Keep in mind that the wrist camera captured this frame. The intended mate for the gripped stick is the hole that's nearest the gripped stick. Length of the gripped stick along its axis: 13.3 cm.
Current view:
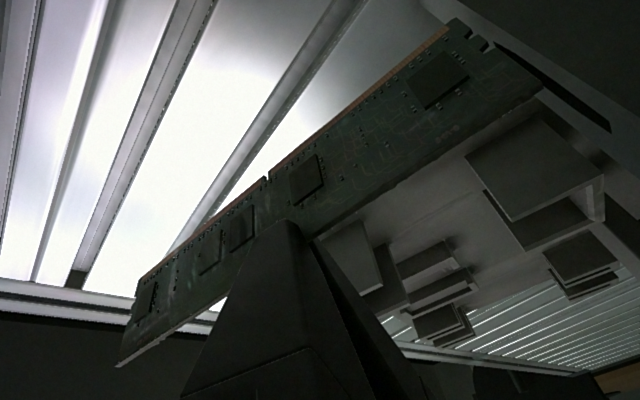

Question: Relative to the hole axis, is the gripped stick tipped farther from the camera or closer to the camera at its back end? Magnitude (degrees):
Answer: 0°
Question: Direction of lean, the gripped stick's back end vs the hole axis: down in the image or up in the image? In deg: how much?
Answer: up, 1°
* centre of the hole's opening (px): [541, 78]
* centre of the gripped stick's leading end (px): [492, 45]
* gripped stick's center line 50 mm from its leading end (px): [299, 191]
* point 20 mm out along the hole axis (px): [441, 146]
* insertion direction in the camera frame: [0.74, -0.54, -0.40]
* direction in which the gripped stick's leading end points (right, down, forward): [0.75, -0.53, -0.40]
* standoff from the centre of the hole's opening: 2.6 mm
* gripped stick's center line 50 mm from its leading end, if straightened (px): [301, 193]
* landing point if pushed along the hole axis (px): [505, 35]
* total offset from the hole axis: 10.2 mm
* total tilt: 1°
